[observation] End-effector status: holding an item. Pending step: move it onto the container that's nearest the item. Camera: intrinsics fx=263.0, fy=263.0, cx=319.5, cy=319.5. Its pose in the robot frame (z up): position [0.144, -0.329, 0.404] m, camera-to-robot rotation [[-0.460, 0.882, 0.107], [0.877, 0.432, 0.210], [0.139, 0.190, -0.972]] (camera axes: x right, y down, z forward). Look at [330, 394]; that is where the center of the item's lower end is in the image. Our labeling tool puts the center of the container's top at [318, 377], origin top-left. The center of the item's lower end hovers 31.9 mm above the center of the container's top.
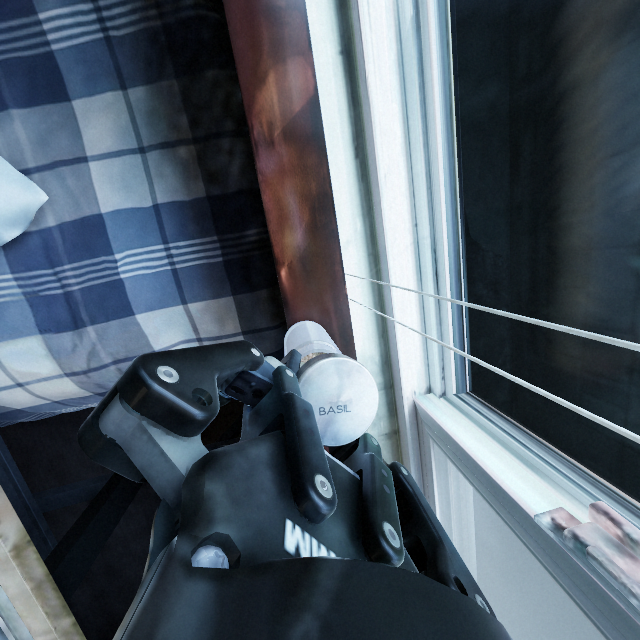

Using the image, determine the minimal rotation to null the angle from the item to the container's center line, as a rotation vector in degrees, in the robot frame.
[-1, 11, 0]
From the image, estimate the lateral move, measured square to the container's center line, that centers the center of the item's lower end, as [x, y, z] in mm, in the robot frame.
[4.4, 0.1, 0.0]
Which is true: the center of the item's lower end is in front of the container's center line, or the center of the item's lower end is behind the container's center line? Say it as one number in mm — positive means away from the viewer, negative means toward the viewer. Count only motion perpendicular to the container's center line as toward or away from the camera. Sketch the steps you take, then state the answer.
Leading end at [330, 394], container at [318, 377]
Gap along the axis ≈ 31.9 mm
Pushed straight on, it lands at [321, 371]
Its miss has a component of 4.6 px toward the viewer
Scale that way ≈ 1.43 px/mm
Offset = 4.6 / 1.43 = 3.2 mm
Answer: -3.2
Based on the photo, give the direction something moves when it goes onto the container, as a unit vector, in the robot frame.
[0.00, 0.00, -1.00]
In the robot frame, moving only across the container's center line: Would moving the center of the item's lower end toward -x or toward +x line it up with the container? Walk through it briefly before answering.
Move to the right ≈ -3.1 mm, along [-0.72, 0.69, 0.00]
Move away from the viewer ≈ 3.2 mm, along [0.69, 0.72, 0.00]
x: -3.1 × -0.72 + 3.2 × 0.69 = 4.4 mm
Answer: +x
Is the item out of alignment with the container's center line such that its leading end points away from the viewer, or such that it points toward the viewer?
away
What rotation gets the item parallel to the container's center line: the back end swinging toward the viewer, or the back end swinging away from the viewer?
away
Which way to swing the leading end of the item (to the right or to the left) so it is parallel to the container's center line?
right
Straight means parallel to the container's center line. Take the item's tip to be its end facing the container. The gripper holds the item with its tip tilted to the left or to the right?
The tip is tilted to the left.
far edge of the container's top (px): [327, 402]
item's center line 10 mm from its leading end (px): [335, 400]
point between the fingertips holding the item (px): [314, 383]
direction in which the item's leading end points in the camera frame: [-0.21, -0.02, 0.98]
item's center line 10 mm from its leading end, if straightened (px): [333, 403]
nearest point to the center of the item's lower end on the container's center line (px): [326, 401]
